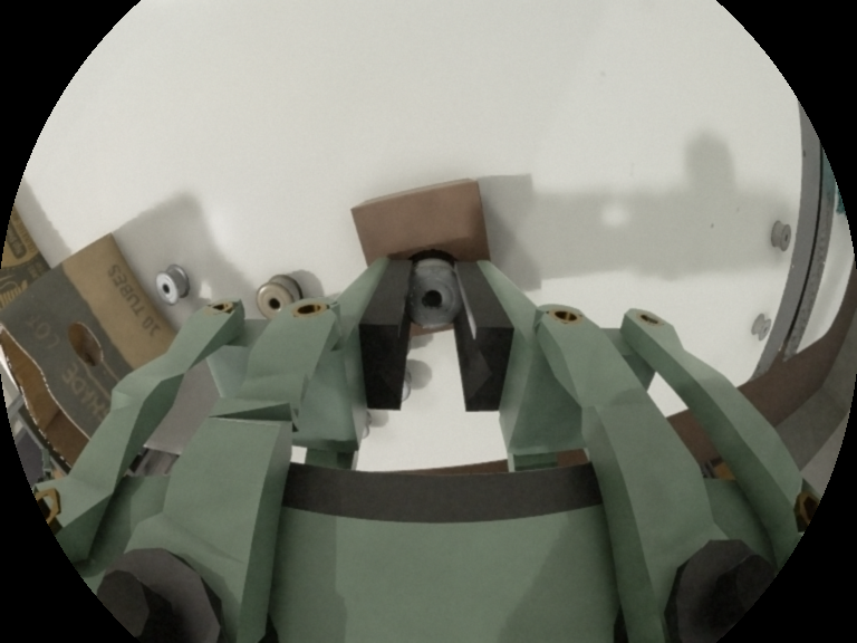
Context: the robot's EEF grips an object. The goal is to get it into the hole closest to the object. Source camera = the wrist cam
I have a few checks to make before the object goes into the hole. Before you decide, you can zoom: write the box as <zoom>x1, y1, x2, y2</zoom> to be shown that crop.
<zoom>400, 210, 520, 330</zoom>
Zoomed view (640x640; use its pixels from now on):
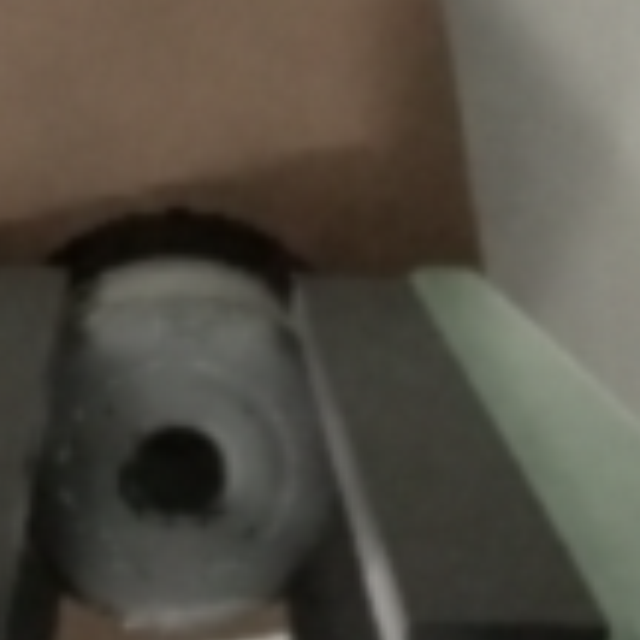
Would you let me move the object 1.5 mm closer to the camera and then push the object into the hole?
Not yet. Tilt the object's tail end 5° farther from the camera, pivoting on its leading end. Then make that move, and push it straight in.
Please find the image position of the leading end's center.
(176, 413)
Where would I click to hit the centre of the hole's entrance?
(173, 384)
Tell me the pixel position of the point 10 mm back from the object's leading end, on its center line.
(177, 463)
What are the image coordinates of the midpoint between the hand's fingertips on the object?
(177, 437)
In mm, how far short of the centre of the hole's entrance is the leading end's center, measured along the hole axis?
1.4 mm
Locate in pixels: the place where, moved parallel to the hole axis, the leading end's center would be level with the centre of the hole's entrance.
(175, 404)
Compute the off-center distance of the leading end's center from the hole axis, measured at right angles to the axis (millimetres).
1.5 mm
